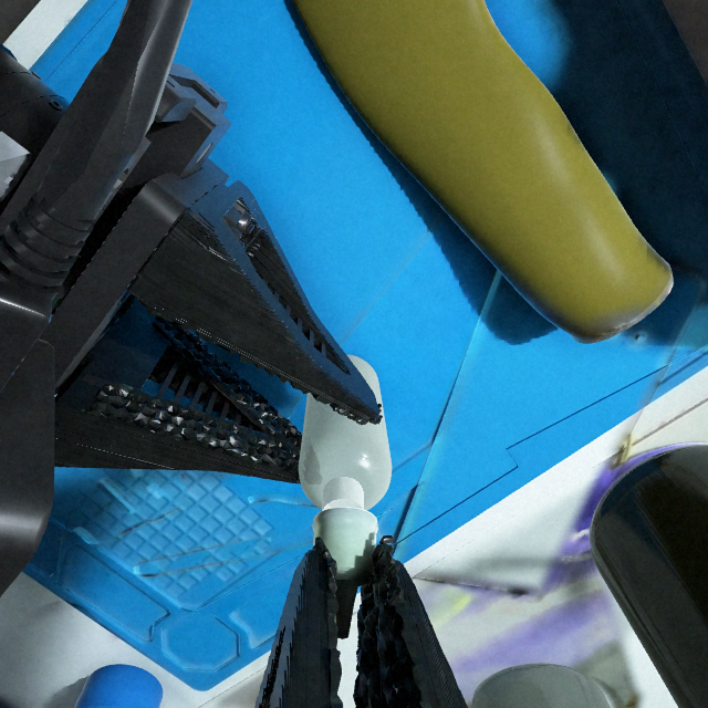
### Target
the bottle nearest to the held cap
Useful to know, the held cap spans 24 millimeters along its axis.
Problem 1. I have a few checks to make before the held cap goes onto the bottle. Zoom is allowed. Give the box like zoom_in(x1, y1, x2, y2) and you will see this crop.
zoom_in(230, 370, 540, 680)
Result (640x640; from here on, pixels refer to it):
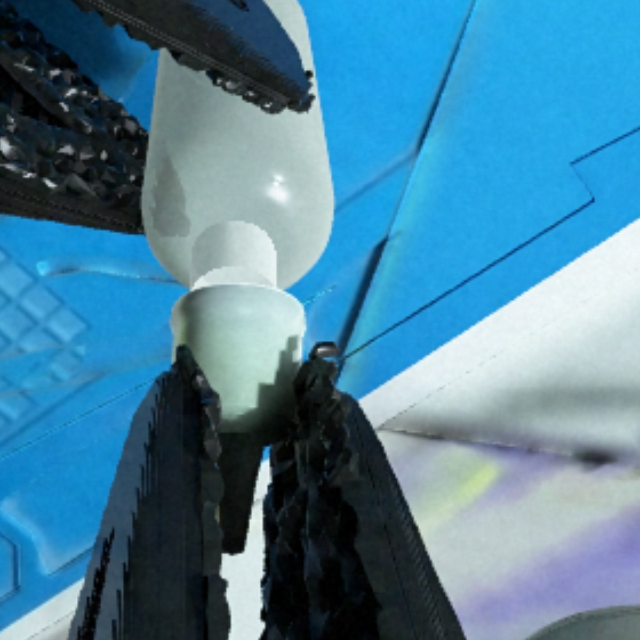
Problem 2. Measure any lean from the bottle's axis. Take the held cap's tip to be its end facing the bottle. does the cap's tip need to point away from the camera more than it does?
yes
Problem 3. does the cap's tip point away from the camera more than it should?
no
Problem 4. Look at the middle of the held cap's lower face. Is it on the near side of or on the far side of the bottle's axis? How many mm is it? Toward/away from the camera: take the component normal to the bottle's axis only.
near side, 7.0 mm
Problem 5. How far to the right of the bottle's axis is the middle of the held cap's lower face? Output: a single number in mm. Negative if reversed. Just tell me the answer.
+0.5
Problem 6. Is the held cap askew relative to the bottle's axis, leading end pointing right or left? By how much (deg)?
right, 1 degree
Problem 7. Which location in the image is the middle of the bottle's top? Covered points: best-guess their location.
[233, 302]
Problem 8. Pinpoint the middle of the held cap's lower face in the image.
[237, 314]
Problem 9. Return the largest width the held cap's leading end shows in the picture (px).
135 px
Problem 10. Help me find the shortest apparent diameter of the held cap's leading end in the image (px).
61 px
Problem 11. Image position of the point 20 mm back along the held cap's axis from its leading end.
[234, 507]
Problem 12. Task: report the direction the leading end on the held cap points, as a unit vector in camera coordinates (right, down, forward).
[0.01, -0.73, 0.68]
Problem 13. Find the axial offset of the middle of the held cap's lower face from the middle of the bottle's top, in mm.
10.6 mm
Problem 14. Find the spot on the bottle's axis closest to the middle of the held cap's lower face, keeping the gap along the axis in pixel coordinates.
[233, 364]
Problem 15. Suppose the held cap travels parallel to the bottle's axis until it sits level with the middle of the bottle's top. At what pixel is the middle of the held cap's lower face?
[237, 254]
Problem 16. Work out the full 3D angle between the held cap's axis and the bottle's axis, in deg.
25 degrees
